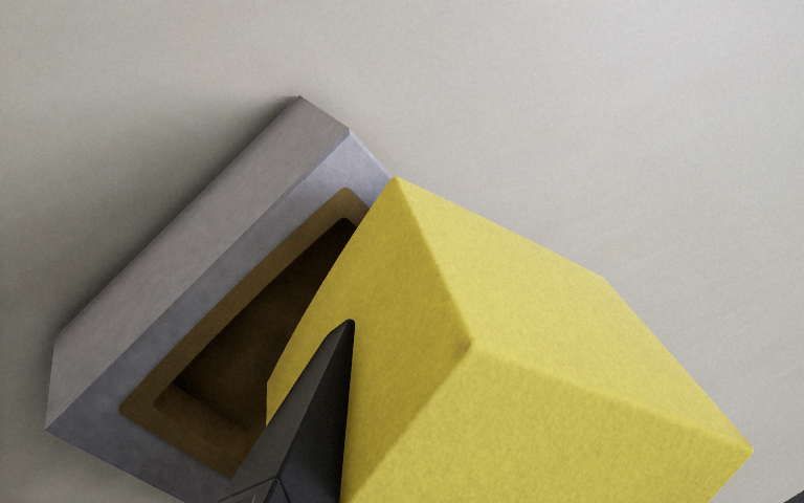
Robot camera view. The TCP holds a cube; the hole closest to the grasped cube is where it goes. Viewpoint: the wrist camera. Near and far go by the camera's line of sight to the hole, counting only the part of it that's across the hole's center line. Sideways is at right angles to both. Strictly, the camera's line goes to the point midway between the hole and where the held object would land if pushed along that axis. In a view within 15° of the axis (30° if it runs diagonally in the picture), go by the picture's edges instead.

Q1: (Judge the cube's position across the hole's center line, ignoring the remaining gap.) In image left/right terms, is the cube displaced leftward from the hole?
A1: No
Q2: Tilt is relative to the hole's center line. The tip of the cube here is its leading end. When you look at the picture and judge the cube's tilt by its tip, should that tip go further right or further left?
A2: The tip should go further left.
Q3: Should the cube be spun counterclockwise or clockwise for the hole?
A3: Clockwise
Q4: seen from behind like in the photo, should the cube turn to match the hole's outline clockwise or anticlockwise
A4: clockwise
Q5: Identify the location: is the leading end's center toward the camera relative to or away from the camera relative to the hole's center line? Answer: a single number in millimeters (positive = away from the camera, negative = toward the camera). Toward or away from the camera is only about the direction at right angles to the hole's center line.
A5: -2
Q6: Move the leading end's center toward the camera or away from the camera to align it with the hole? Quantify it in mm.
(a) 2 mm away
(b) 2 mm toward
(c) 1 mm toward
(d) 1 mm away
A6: a
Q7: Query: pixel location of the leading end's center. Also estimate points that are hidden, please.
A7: [435, 329]
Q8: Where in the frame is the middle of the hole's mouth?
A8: [334, 377]
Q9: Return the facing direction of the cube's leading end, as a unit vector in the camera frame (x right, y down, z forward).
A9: [-0.18, -0.48, 0.86]
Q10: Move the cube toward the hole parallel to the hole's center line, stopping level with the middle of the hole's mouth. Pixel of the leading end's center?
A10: [416, 308]
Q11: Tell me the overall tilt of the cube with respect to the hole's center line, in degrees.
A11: 14°
